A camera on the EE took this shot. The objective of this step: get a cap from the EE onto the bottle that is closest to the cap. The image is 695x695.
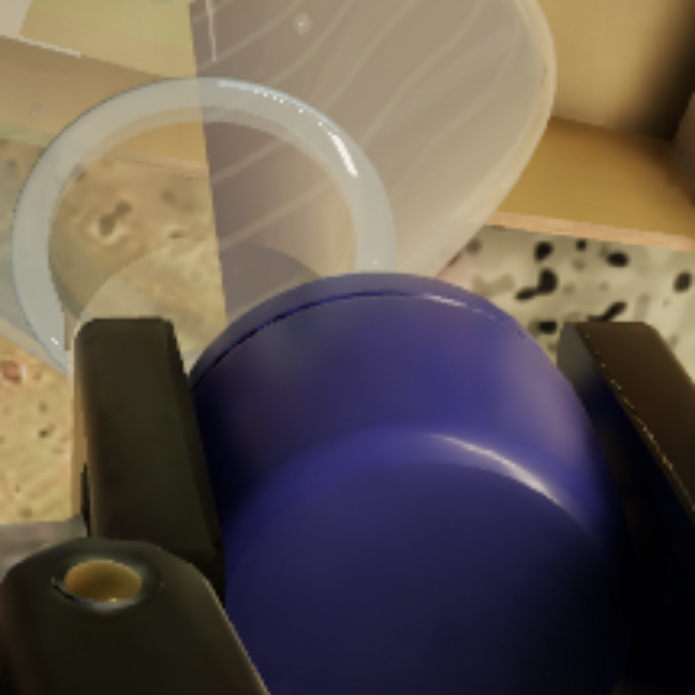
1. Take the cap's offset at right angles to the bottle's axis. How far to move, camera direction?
1 mm away from the camera.
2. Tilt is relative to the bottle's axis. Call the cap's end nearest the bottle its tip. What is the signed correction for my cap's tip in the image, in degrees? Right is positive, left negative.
1.6°
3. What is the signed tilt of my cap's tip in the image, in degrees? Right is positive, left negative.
-1.6°
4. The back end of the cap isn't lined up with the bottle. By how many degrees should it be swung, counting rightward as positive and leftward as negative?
-1.6°
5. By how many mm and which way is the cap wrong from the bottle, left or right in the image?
10 mm right
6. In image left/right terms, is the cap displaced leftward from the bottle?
No
